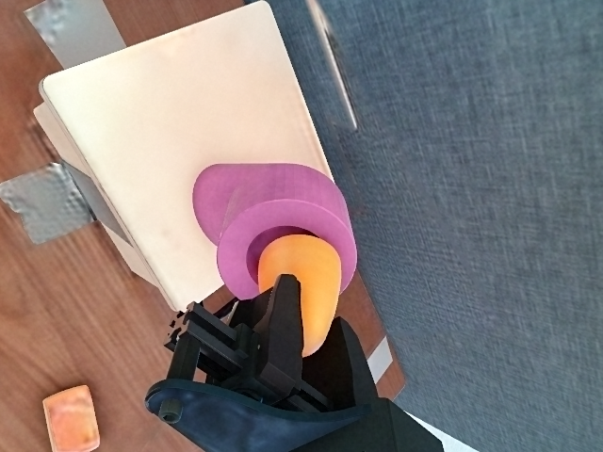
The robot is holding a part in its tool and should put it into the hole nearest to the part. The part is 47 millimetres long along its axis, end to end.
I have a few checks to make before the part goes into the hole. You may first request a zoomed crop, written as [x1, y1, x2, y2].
[210, 180, 390, 360]
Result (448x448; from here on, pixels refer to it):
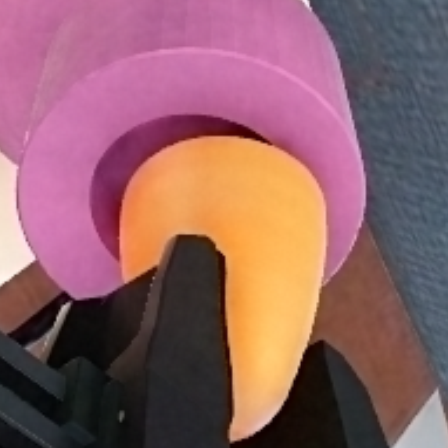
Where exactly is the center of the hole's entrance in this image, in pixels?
(191, 204)
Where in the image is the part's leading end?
(221, 215)
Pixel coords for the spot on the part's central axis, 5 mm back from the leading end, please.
(221, 234)
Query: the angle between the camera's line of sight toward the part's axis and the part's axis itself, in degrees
41
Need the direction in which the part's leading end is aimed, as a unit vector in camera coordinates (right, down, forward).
[0.00, -0.58, 0.81]
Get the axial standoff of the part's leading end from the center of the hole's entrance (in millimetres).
3.5
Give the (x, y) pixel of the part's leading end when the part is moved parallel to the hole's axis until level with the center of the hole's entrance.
(221, 204)
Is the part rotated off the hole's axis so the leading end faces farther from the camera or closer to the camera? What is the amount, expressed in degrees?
5 deg closer
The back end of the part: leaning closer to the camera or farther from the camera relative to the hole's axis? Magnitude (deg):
5 deg farther
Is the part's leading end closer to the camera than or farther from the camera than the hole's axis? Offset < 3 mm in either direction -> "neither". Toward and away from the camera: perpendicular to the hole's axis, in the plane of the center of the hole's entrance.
neither
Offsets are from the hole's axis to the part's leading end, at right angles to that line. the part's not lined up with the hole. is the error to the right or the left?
to the right
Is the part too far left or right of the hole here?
right
